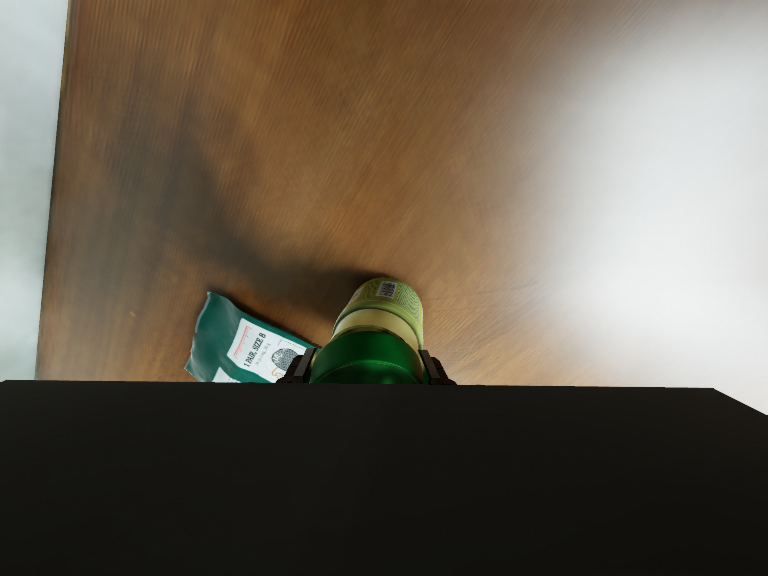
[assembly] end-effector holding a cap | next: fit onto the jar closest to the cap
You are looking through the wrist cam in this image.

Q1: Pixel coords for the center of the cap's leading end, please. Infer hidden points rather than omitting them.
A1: (367, 374)

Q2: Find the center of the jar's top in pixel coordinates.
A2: (370, 364)

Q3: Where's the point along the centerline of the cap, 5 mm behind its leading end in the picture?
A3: (367, 380)

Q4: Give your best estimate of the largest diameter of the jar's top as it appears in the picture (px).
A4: 94

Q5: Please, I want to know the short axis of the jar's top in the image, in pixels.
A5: 74

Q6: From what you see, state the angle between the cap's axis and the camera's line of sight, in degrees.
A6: 46

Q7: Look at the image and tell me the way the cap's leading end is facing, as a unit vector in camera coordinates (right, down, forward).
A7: [-0.05, -0.49, 0.87]

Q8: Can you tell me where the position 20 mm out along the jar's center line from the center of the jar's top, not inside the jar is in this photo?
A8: (363, 386)

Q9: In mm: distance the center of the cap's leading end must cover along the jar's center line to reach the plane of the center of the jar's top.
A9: 9.3 mm

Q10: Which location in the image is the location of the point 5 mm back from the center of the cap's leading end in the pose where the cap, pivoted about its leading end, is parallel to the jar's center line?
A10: (365, 379)

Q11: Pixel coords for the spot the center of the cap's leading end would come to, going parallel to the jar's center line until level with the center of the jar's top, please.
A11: (370, 364)

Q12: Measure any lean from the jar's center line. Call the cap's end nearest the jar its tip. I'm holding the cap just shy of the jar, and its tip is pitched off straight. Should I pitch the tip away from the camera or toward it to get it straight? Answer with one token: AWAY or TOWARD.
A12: AWAY

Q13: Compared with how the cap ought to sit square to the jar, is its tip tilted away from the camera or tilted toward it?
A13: Toward it

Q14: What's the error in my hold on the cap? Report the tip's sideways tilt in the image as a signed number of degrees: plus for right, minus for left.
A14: -12°

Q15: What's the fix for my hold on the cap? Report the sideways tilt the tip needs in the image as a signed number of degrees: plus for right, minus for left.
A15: 12°
